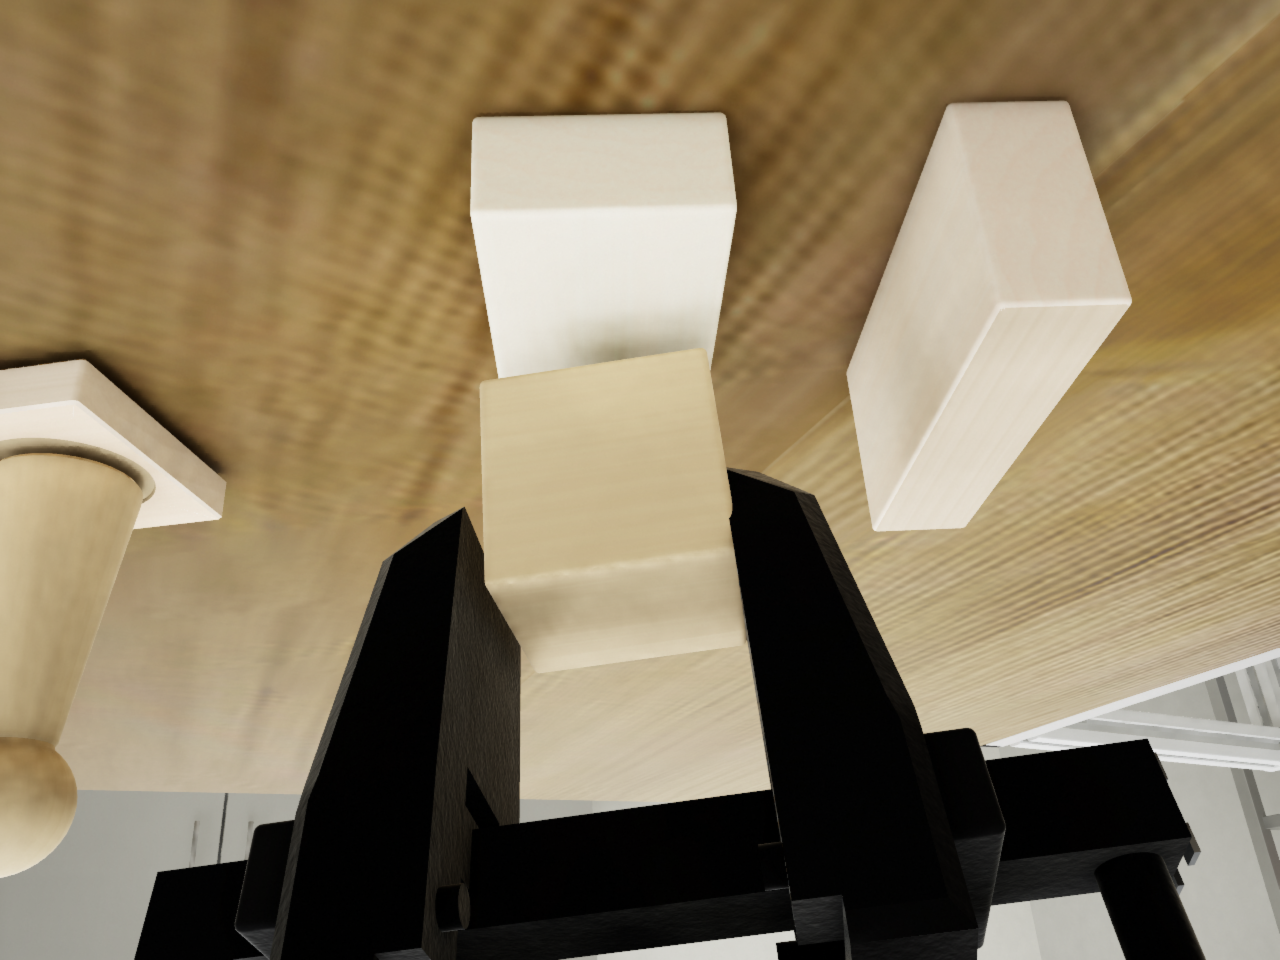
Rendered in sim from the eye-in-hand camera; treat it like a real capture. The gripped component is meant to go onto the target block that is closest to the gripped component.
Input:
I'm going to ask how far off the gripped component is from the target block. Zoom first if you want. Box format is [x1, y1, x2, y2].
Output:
[260, 0, 980, 720]
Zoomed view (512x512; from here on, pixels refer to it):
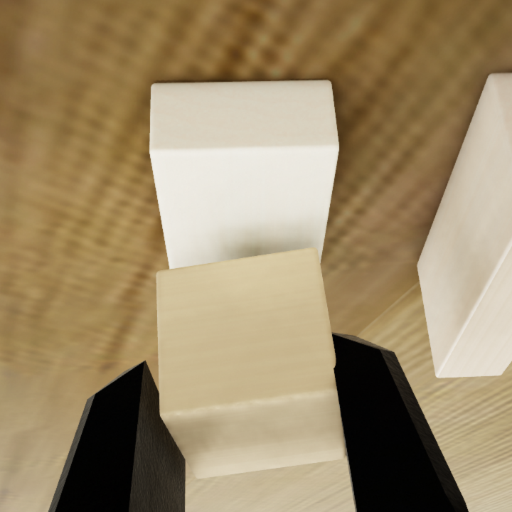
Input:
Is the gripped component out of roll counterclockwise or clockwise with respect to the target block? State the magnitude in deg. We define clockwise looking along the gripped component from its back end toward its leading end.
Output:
counterclockwise, 8 deg
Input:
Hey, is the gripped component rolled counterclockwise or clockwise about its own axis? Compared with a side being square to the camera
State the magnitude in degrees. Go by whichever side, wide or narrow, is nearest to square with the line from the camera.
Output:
counterclockwise, 5 deg
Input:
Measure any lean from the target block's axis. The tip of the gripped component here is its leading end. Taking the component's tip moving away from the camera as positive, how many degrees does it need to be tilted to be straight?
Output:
-5°
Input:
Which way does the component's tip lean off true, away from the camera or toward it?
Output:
Away
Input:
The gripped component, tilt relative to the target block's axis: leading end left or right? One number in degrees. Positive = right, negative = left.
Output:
-3
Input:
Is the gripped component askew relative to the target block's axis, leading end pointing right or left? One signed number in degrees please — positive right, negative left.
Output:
-3
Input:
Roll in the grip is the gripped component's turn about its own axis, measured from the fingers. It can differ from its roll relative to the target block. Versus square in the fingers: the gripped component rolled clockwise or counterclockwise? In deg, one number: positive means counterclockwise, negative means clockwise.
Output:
-1
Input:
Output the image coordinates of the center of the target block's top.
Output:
(245, 255)
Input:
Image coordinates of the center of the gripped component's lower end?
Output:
(247, 302)
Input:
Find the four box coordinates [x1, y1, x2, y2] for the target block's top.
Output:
[147, 147, 341, 329]
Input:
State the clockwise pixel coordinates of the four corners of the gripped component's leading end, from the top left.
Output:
(155, 269), (317, 244), (325, 330), (189, 350)
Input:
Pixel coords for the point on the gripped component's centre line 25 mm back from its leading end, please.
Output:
(259, 424)
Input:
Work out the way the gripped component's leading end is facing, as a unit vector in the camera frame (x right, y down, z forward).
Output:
[-0.10, -0.85, 0.51]
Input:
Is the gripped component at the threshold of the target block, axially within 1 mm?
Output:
no
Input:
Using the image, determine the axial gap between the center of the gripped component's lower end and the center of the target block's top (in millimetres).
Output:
10 mm
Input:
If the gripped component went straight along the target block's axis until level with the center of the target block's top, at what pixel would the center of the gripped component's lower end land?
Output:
(245, 255)
